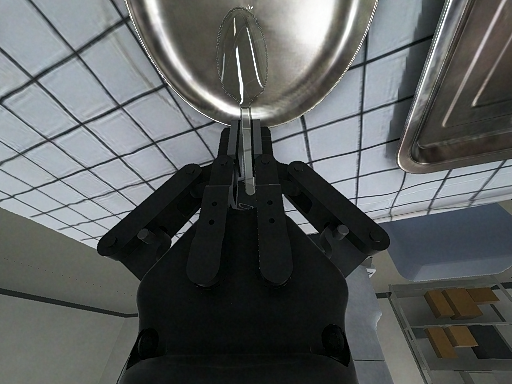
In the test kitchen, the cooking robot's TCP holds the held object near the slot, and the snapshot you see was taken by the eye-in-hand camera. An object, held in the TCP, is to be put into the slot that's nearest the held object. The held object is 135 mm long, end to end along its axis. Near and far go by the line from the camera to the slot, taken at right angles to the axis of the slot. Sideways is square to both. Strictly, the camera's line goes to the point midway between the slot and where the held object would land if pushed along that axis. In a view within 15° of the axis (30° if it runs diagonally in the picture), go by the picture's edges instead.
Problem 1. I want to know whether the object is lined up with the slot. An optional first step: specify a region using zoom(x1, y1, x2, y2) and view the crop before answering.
zoom(190, 150, 290, 250)
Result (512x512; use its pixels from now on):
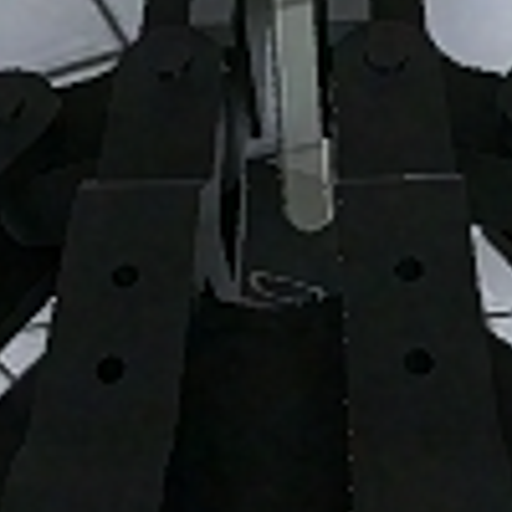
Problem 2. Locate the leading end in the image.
(311, 231)
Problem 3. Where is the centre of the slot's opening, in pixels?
(287, 290)
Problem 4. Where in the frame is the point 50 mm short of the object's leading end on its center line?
(296, 8)
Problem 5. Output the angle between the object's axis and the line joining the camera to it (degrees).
47.2°
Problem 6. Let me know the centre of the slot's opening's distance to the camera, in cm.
19.4 cm
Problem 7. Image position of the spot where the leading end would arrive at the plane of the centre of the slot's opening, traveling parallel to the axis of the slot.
(287, 275)
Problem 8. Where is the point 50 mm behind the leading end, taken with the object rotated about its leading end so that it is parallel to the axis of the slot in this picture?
(416, 41)
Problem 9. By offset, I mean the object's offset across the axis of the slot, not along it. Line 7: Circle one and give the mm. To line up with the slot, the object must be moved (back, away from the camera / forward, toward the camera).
Forward, toward the camera, 3.6 mm
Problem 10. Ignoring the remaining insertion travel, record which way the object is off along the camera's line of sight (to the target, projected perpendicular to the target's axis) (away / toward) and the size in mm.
Away, 3.6 mm
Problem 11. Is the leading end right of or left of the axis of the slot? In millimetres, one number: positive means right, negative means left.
-1.6
